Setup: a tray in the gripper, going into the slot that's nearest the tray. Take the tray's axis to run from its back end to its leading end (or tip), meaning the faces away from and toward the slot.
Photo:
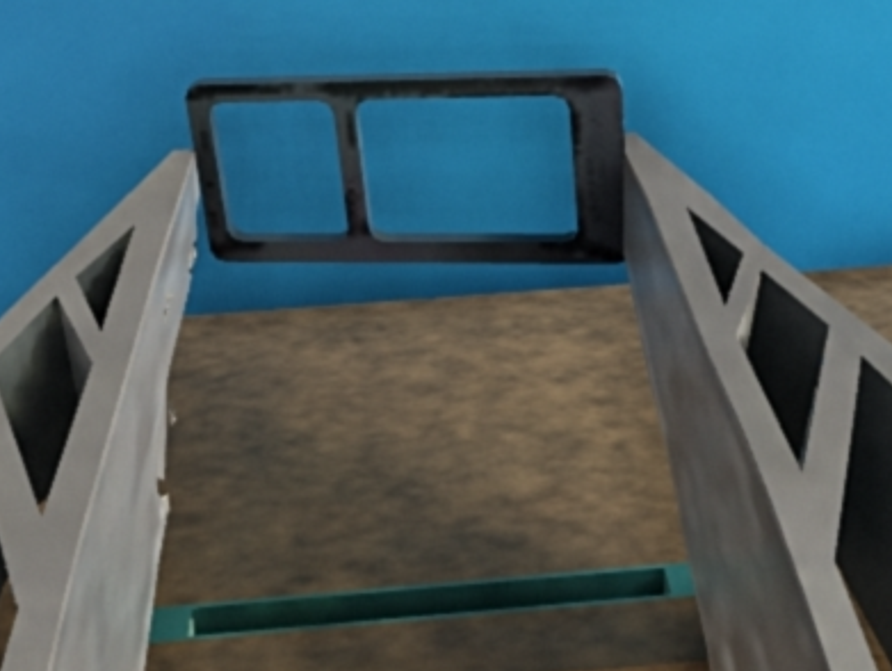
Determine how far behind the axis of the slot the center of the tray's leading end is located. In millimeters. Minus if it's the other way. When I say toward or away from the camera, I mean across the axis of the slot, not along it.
13.1

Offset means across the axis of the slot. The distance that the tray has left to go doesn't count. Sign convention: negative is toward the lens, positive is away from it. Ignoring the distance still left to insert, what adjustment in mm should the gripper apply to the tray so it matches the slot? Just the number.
-13.1

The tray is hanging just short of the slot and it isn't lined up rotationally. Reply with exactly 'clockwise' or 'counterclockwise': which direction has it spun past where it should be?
clockwise

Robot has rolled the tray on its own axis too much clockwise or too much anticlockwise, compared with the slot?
clockwise

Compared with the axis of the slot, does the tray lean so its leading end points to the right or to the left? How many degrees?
0°

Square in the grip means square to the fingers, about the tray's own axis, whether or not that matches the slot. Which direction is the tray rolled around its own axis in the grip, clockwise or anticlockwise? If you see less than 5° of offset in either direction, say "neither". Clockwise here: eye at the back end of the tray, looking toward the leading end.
clockwise
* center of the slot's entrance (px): [431, 601]
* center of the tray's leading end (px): [419, 258]
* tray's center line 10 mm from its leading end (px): [412, 130]
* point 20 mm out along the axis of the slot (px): [418, 334]
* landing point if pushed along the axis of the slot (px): [430, 483]
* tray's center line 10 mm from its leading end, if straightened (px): [413, 130]
